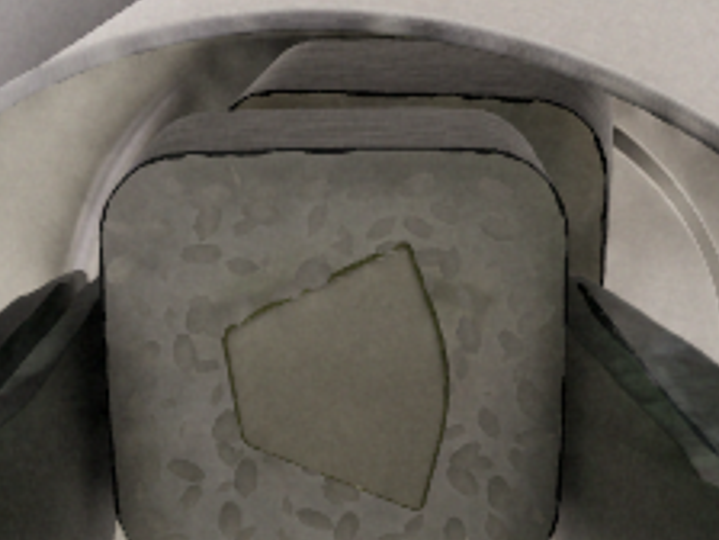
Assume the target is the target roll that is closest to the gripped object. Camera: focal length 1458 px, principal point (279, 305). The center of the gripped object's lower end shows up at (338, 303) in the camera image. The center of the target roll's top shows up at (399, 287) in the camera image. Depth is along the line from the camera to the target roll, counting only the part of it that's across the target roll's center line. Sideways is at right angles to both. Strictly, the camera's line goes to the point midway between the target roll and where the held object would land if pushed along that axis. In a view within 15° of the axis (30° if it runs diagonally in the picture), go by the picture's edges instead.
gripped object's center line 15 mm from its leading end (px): (335, 349)
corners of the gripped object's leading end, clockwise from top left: (131, 109), (543, 103), (532, 486), (151, 486)
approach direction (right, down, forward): [0.23, -0.39, 0.89]
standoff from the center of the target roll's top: 6 mm
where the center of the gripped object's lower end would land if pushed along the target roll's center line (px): (349, 280)

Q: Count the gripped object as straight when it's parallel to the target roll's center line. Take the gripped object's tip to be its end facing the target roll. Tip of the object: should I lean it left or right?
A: Right.

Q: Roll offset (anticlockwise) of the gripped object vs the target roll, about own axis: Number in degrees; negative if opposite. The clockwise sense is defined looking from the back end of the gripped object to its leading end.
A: 0.5

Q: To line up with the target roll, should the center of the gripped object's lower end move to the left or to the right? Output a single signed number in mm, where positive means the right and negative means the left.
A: 5

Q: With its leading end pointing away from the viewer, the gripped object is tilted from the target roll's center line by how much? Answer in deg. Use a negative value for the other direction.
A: 10.2
